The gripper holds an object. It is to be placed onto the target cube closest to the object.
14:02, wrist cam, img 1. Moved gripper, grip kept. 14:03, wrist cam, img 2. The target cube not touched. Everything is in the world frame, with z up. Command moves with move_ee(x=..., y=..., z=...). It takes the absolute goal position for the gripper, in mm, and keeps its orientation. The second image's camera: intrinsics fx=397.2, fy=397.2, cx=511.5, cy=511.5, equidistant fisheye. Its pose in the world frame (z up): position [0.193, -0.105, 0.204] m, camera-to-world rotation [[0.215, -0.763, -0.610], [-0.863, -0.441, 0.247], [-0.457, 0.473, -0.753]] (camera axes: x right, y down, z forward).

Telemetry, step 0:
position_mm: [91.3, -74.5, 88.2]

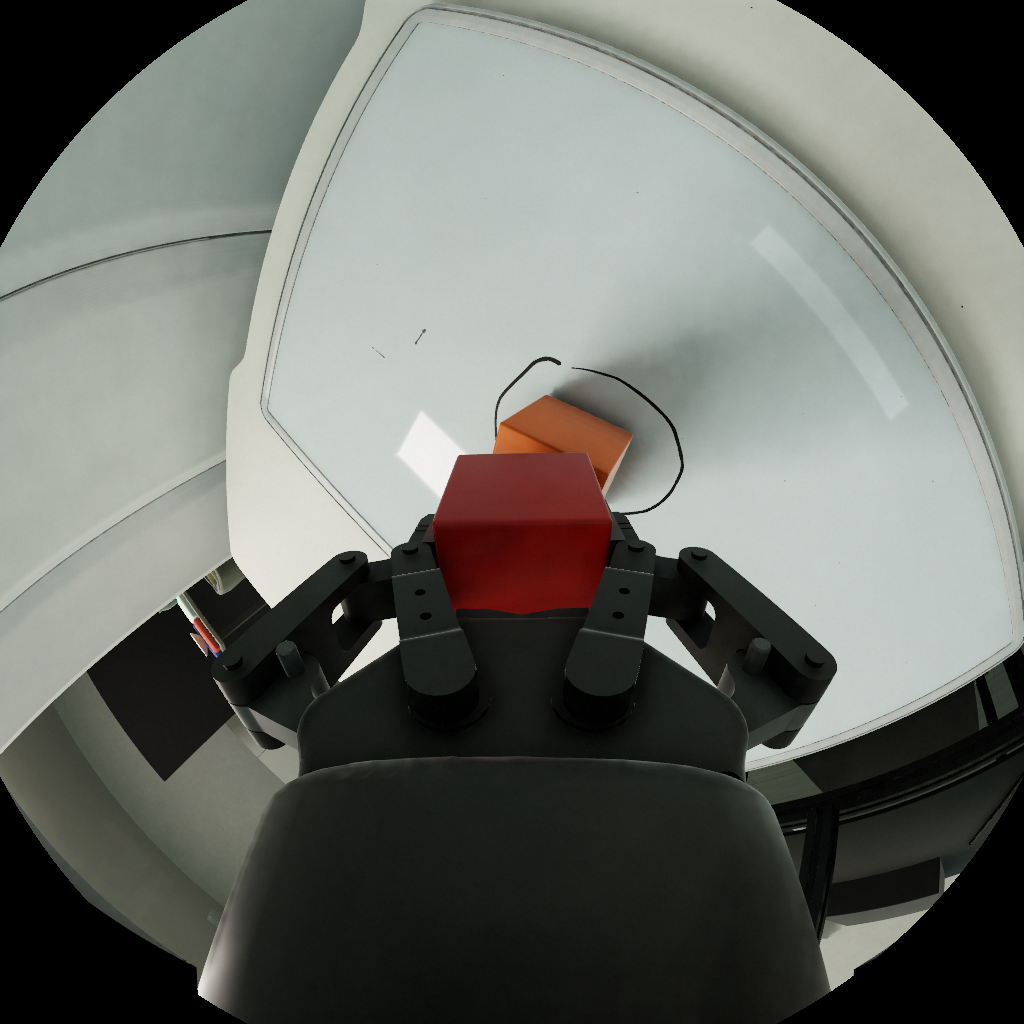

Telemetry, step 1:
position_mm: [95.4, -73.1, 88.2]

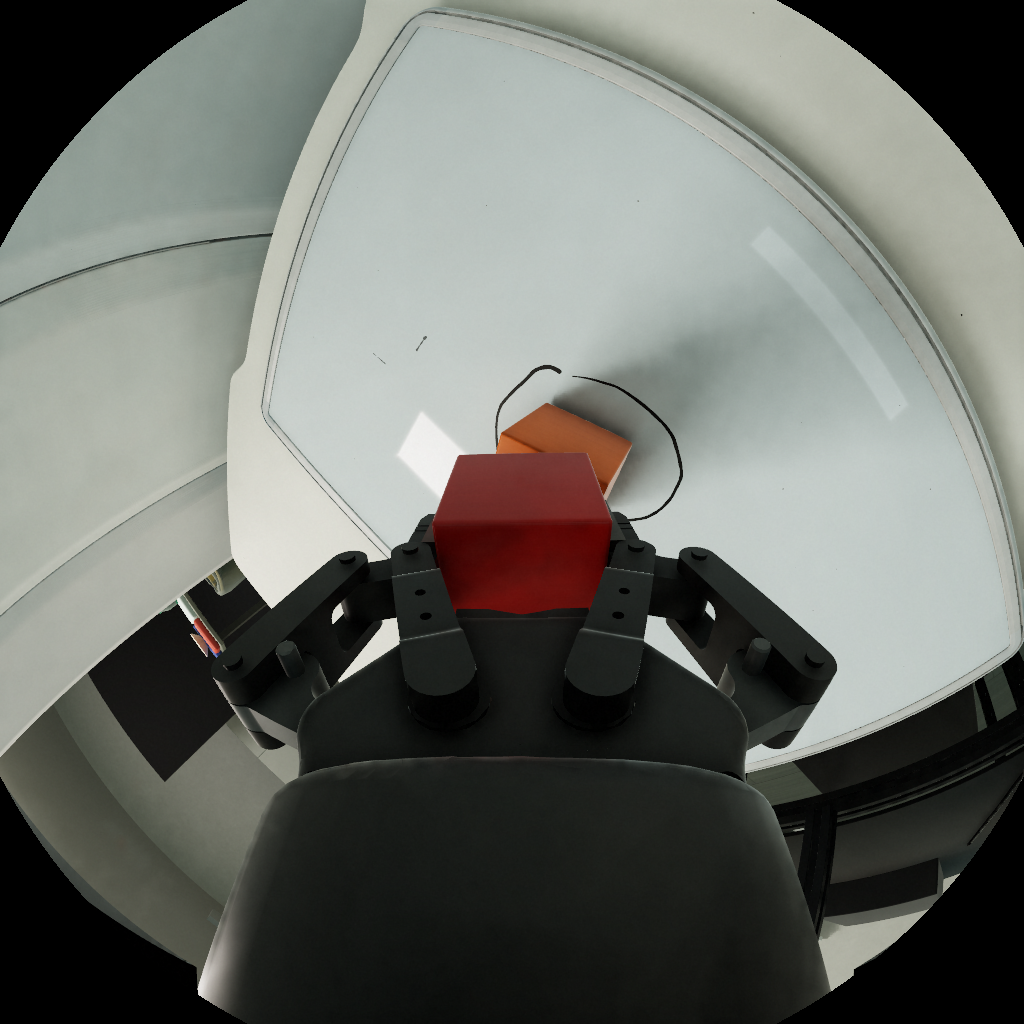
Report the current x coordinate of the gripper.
95.4
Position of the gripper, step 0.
[91.3, -74.5, 88.2]
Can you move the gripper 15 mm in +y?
move_ee(x=95.4, y=-58.1, z=88.2)
